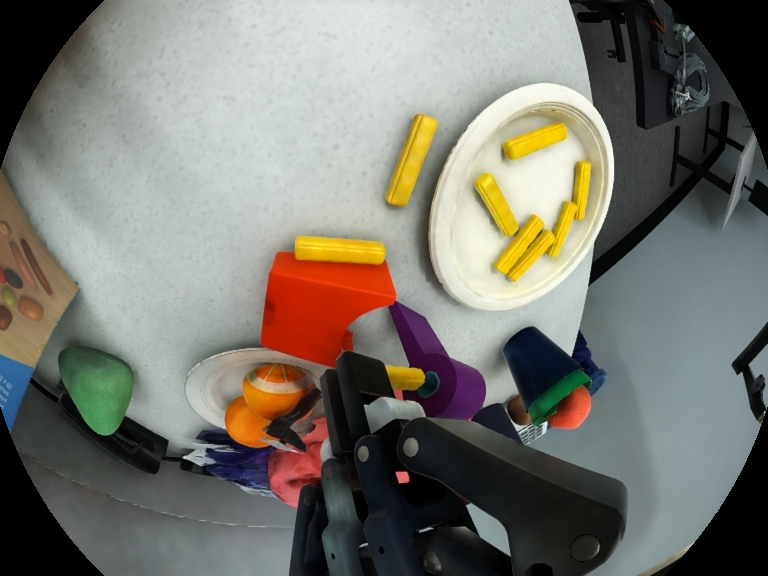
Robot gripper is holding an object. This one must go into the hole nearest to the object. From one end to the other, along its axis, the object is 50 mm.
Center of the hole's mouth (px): (427, 384)
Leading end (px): (417, 379)
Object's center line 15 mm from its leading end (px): (400, 378)
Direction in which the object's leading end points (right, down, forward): [0.68, 0.27, 0.68]
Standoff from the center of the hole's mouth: 8.0 mm
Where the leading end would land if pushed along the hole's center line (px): (426, 381)
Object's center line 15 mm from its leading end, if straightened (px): (400, 374)
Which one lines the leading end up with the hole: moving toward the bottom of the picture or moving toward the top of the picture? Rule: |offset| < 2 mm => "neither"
neither
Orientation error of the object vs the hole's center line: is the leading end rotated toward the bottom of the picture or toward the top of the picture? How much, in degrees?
9 degrees up
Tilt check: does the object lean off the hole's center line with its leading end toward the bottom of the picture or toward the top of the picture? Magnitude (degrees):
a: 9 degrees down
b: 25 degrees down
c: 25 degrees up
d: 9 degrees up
d
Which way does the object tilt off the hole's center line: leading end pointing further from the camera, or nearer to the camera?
Further
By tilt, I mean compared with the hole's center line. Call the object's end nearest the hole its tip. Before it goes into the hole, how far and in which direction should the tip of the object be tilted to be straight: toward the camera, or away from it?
4° toward the camera
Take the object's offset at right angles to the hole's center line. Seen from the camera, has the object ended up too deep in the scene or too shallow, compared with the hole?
Too deep
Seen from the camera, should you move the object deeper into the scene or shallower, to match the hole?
Shallower
